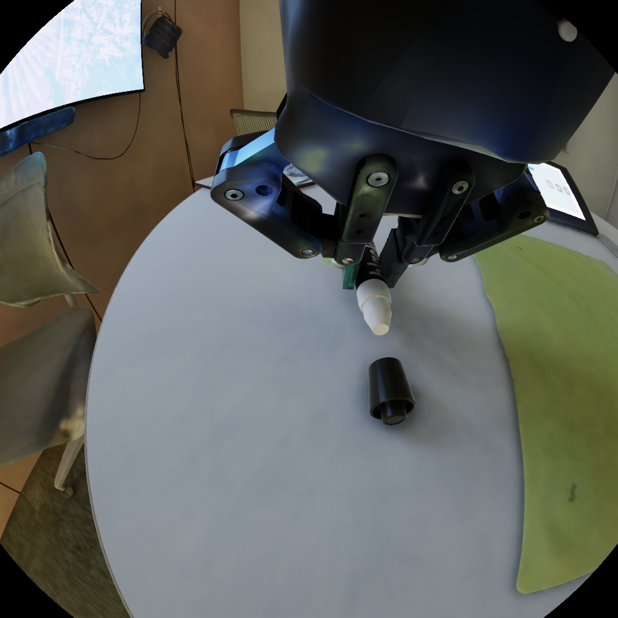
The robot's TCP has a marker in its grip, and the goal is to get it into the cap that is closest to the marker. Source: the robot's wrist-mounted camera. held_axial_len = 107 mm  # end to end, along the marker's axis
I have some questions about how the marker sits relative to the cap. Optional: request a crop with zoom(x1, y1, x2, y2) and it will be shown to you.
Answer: zoom(280, 260, 440, 420)
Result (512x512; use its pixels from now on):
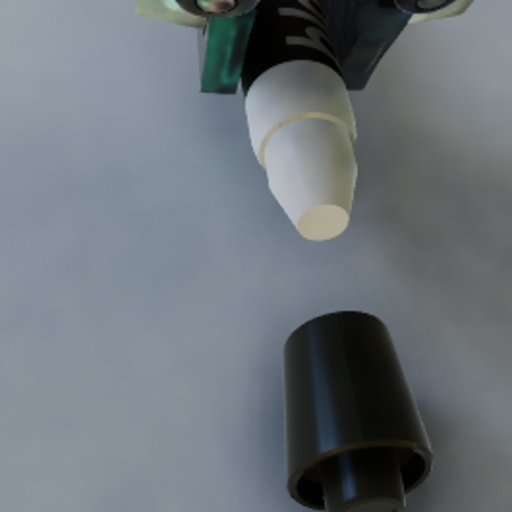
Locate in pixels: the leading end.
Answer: (322, 223)
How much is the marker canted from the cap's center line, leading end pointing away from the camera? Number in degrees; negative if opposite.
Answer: 2
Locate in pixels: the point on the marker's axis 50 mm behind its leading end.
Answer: (279, 30)
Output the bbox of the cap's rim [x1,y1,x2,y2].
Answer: [287, 313, 384, 372]
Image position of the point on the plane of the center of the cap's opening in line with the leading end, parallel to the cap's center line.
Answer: (341, 304)
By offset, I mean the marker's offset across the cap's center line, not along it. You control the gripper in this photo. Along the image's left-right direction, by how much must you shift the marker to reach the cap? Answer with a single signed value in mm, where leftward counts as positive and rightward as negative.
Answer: +2 mm
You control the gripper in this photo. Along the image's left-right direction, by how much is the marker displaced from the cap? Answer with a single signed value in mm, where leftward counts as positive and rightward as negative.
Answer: -2 mm
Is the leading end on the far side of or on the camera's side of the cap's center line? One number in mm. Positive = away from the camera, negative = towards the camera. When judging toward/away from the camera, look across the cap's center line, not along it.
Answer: -9
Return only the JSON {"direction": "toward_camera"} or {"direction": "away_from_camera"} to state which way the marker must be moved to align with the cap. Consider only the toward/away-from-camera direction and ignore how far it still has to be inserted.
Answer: {"direction": "away_from_camera"}
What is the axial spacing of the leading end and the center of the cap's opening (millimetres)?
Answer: 16 mm
